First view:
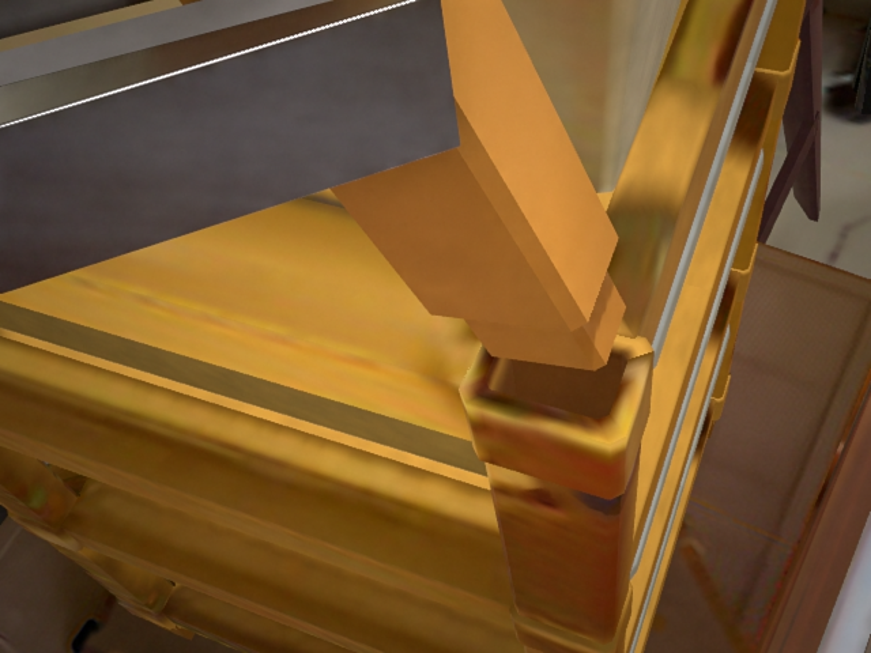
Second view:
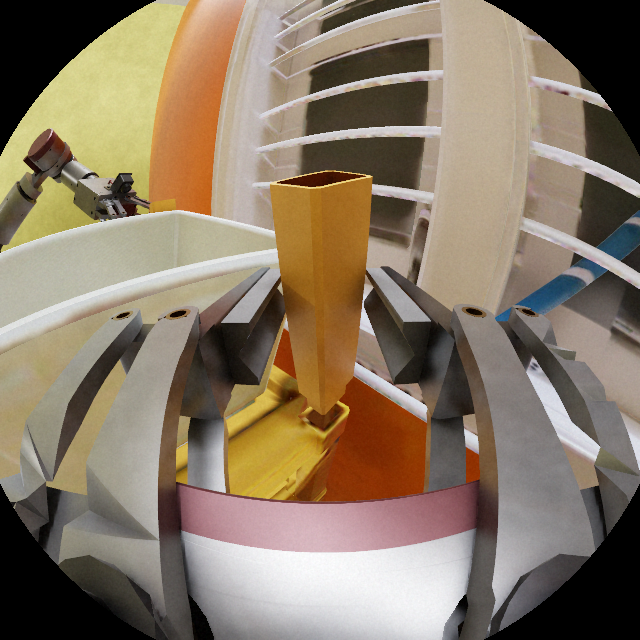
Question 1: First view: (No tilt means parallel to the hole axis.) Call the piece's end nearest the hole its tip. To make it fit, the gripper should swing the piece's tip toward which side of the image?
Left
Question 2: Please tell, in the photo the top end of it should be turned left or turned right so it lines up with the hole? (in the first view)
right
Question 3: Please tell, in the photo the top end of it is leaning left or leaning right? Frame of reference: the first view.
left
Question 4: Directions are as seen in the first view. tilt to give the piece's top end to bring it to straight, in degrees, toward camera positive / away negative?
+2°
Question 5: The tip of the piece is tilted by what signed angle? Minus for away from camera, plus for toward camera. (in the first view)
+2°
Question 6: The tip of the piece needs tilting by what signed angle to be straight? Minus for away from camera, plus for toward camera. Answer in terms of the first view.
-2°
